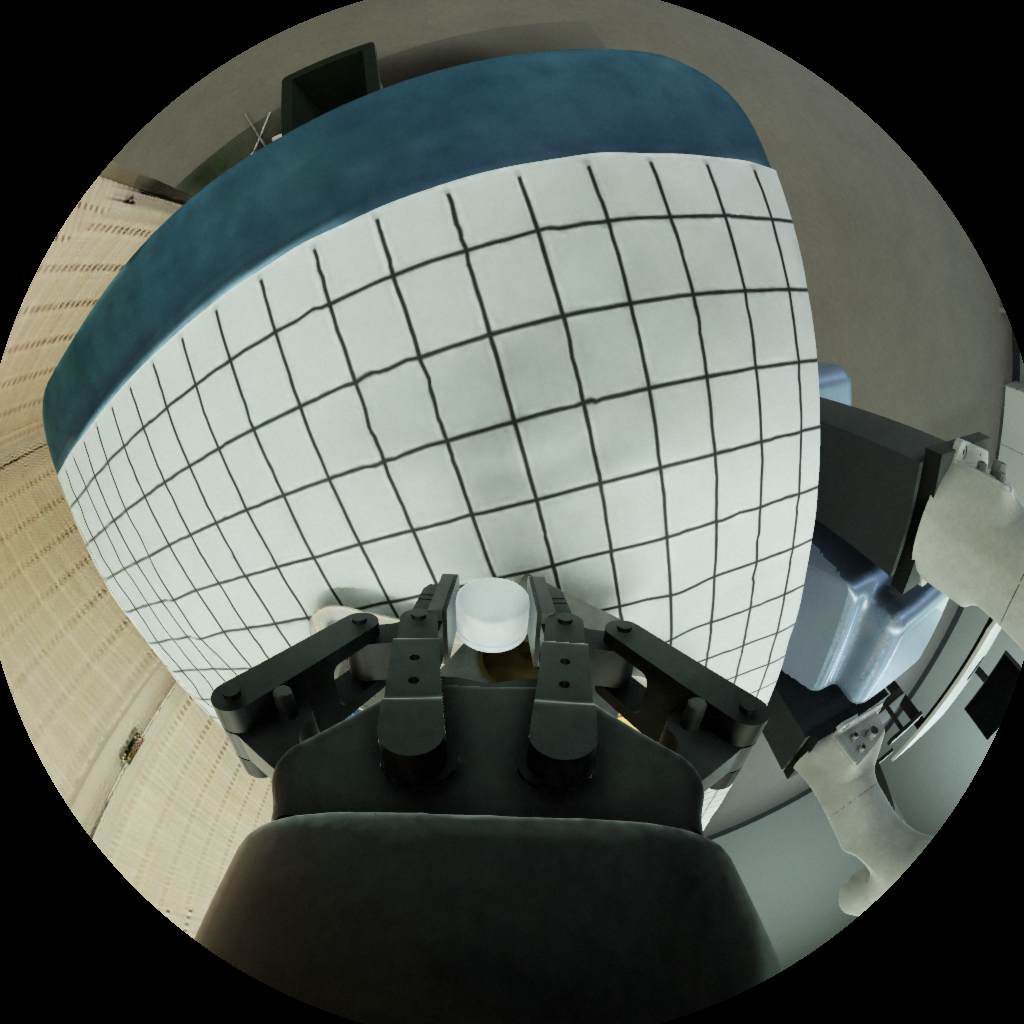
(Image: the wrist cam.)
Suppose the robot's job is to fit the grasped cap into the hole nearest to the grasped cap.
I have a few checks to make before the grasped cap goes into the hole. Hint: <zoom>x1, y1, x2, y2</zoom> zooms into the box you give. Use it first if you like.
<zoom>330, 530, 590, 790</zoom>
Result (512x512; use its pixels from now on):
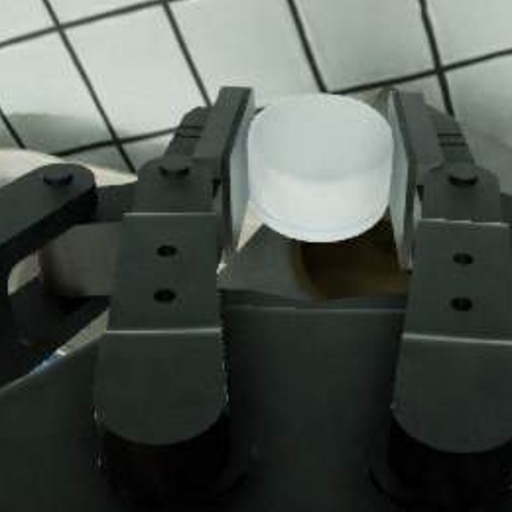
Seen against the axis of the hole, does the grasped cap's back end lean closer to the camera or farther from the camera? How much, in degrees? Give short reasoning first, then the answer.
Leading end at (319, 191)
10 mm back along its center line: (319, 157)
If it were straight, that would be at (332, 158)
The difference has a component of 2.4 px closer to the camera
At about 2.93 px/mm, that's 2.4 / 2.93 = 0.8 mm
Its back end leans asin(0.8 / 10) = 5° that way, so its leading end points farther from the camera
Answer: 5° closer
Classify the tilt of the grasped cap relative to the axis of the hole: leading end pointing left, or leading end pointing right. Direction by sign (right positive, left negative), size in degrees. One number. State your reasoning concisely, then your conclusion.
Leading end at (319, 191)
10 mm back along its center line: (319, 157)
If it were straight, that would be at (332, 158)
The difference has a component of 11.5 px left
At about 4.75 px/mm, that's 11.5 / 4.75 = 2.4 mm
Its back end leans asin(2.4 / 10) = 14° that way, so its leading end points right
Answer: 14
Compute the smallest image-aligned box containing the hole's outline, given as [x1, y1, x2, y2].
[301, 212, 436, 319]
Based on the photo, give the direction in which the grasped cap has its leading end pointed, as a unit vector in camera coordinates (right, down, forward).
[-0.05, 0.91, 0.42]
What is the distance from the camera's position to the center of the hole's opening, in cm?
17.1 cm
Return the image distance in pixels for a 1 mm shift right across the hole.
4.3
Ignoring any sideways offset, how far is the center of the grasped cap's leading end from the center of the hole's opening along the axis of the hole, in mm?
15.0 mm
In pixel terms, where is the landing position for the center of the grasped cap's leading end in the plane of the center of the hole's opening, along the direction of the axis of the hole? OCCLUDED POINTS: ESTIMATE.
(301, 236)
